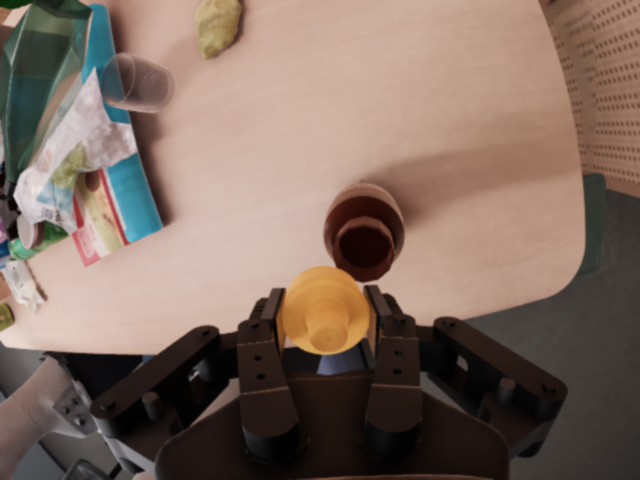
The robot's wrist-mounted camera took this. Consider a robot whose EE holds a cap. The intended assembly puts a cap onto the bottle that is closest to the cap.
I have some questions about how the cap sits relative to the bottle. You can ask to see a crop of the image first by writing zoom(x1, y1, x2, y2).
zoom(190, 190, 400, 400)
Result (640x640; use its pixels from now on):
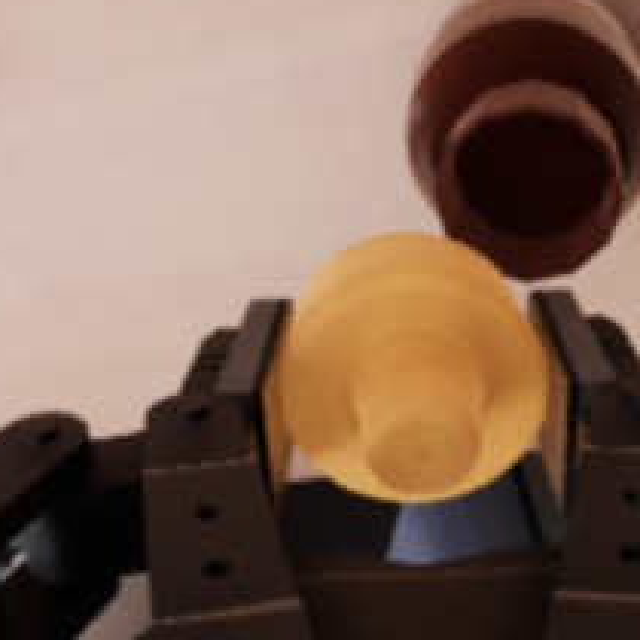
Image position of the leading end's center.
[407, 333]
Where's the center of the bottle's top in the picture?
[528, 195]
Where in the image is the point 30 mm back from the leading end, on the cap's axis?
[410, 434]
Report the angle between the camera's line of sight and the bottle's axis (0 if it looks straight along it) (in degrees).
20°
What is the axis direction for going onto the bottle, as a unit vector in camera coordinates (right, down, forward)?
[0.18, -0.29, 0.94]
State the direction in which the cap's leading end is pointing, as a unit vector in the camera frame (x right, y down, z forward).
[-0.01, -0.30, 0.95]
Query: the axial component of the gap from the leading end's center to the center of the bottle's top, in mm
25.2 mm
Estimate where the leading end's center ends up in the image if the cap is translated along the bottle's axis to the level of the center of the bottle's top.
[429, 272]
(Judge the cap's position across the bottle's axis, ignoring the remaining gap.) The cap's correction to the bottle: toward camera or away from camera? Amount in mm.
Toward camera, 20.5 mm.
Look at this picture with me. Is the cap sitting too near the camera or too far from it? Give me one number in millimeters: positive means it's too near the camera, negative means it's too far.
-20.5 mm
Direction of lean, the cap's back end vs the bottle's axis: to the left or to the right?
right
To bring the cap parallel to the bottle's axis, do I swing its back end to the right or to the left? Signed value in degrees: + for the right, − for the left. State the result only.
-11
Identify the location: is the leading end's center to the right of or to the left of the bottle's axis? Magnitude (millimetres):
left, 14.1 mm
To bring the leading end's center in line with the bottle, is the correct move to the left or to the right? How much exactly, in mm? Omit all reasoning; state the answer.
right, 14.1 mm
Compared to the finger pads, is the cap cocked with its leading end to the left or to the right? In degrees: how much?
0°
